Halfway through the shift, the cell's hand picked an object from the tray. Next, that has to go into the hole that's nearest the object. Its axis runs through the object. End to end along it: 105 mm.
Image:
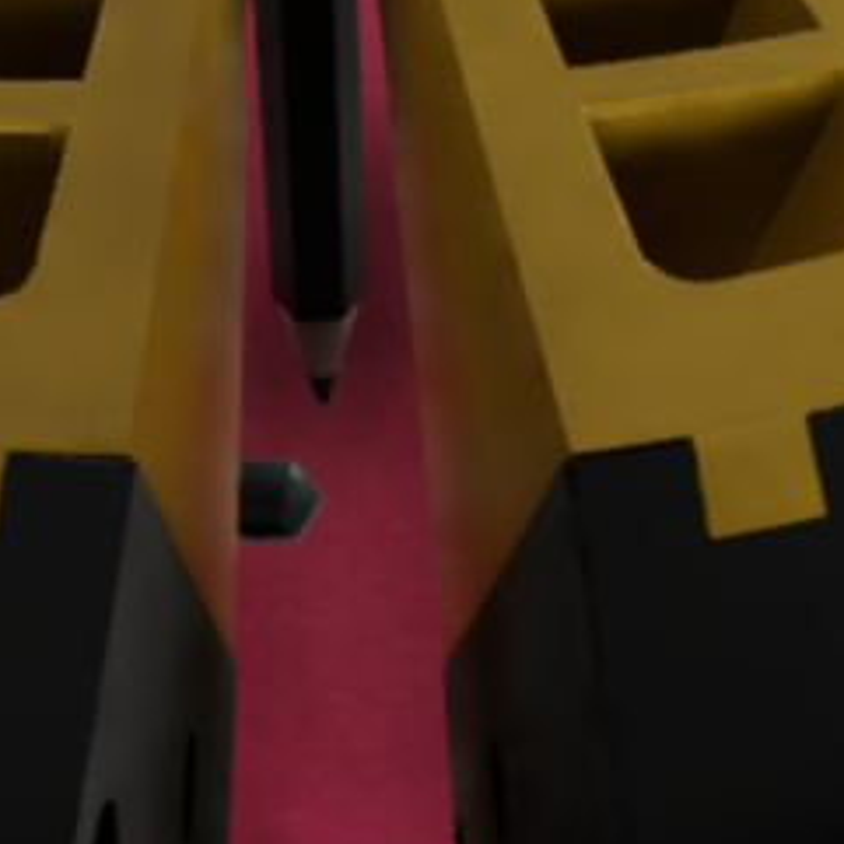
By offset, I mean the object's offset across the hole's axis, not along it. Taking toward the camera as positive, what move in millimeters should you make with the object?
7.1 mm
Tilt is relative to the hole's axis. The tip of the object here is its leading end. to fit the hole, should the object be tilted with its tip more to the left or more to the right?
left
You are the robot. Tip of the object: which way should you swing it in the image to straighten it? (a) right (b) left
b
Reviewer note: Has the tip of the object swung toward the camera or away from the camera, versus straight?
The tip has swung 18° toward the camera.
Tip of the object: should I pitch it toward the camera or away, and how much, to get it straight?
Away, 18°
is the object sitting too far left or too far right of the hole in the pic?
too far right
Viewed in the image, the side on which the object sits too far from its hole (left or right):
Right
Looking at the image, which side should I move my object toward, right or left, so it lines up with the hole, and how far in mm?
Left, 2.9 mm
